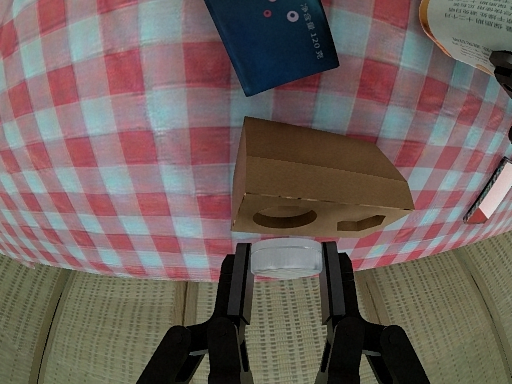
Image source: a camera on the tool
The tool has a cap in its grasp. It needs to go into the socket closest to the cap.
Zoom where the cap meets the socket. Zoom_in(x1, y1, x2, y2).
zoom_in(190, 110, 370, 290)
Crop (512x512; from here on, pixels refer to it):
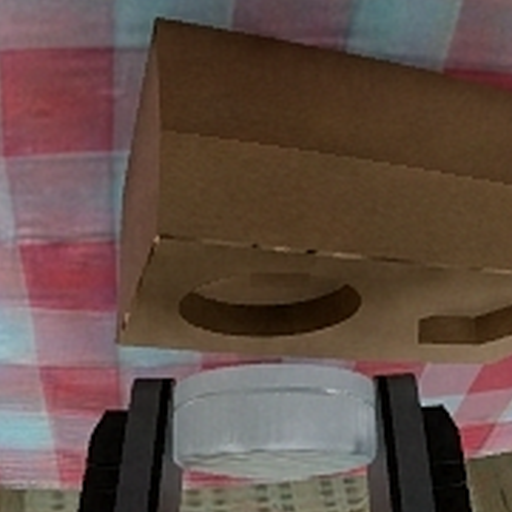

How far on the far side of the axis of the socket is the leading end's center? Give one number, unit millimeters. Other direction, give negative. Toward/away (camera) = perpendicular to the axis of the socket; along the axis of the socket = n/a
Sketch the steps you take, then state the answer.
Leading end at (274, 392), socket at (270, 309)
Gap along the axis ≈ 20.9 mm
Pushed straight in, it lands at (270, 283)
Its miss has a component of 25.4 px to the near side
Scale that way ≈ 1.82 px/mm
Offset = 25.4 / 1.82 = 14.0 mm
Answer: -14.0

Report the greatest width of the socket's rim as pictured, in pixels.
183 px

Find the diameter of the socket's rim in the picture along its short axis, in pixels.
64 px

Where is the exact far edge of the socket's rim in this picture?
(271, 337)

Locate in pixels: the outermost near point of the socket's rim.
(268, 272)

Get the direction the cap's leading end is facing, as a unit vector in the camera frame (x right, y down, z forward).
[0.04, -0.88, 0.48]
